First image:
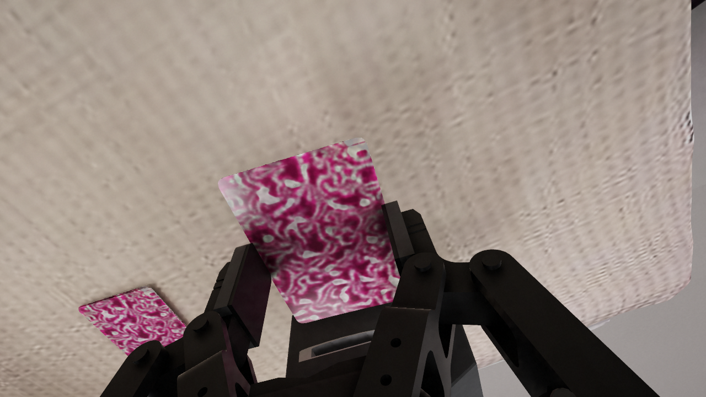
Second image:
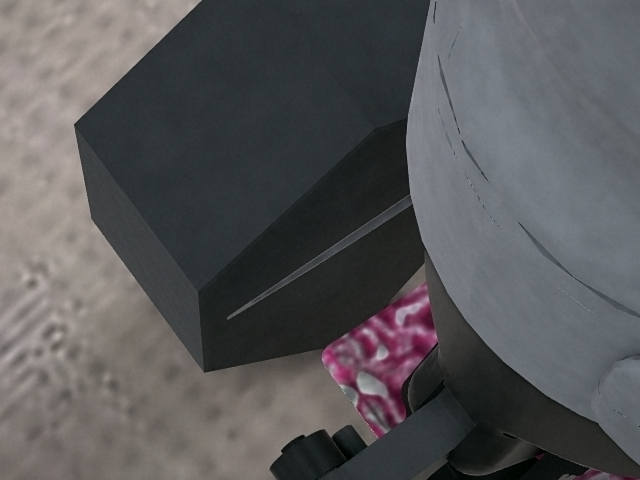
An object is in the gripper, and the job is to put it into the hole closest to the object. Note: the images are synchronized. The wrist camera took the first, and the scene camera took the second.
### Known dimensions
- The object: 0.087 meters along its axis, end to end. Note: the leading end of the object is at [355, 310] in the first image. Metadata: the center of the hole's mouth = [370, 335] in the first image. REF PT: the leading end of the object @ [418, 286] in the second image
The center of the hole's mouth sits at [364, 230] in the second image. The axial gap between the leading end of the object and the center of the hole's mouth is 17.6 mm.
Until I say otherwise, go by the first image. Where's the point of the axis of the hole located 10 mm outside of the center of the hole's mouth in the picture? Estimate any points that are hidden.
[365, 323]
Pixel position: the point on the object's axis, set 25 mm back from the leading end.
[339, 275]
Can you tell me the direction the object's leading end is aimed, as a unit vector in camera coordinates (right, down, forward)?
[0.29, 0.80, 0.53]
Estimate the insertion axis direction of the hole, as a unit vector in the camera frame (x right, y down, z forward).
[0.29, 0.79, 0.53]
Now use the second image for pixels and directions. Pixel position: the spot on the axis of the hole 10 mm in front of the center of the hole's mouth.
[390, 262]
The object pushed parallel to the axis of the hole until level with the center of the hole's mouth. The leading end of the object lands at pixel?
[373, 228]
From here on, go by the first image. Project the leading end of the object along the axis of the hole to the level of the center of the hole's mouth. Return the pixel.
[365, 332]
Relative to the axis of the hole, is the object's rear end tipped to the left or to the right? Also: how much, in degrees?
0.5° right
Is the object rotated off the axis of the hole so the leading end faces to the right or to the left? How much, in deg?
0.5° left
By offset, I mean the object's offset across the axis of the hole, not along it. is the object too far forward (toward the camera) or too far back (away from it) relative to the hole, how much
too far back, 3.4 mm
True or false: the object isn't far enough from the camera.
False
